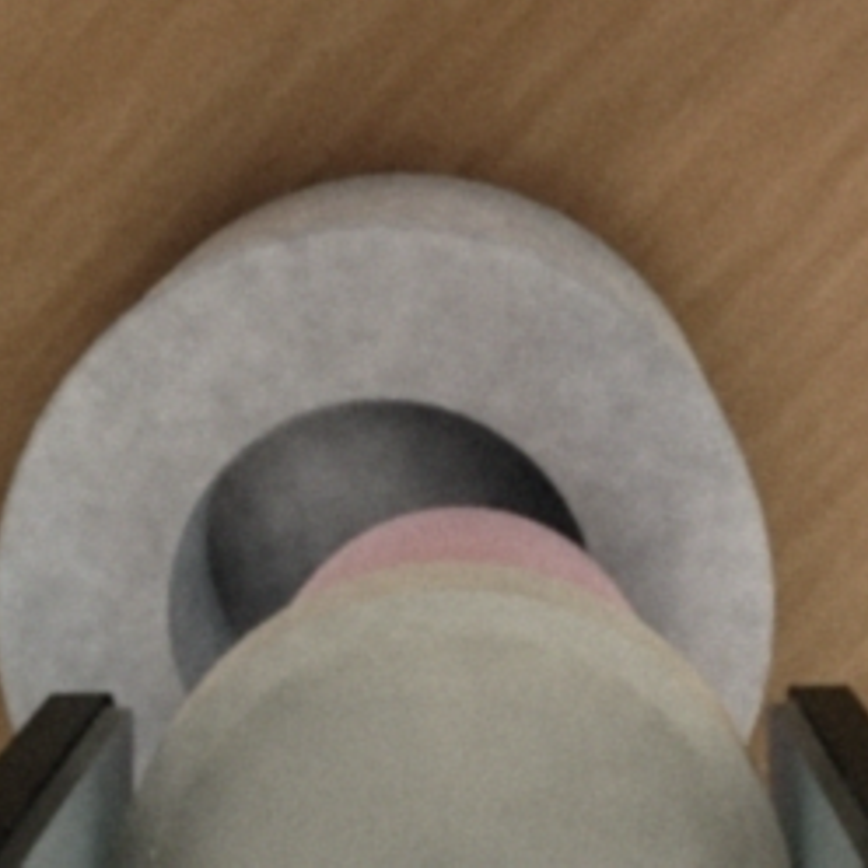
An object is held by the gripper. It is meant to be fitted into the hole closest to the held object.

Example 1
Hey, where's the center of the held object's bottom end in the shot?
(460, 706)
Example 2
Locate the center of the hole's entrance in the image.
(381, 610)
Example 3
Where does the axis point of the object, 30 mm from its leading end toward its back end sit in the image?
(454, 831)
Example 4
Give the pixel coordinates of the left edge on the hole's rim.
(168, 585)
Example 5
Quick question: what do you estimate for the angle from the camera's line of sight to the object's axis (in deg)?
21°
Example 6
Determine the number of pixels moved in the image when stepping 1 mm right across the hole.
8.6
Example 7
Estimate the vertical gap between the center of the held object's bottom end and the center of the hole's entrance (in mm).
6 mm
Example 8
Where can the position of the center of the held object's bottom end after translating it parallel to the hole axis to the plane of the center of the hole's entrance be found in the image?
(461, 679)
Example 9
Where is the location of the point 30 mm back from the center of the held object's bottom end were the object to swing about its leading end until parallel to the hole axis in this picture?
(450, 864)
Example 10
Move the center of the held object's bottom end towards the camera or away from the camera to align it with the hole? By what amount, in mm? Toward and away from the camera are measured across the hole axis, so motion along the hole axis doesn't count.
towards, 7 mm
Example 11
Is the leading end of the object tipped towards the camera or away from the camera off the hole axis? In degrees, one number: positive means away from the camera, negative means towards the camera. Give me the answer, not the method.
+6
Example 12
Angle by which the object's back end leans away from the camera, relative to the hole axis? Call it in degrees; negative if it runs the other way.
-6
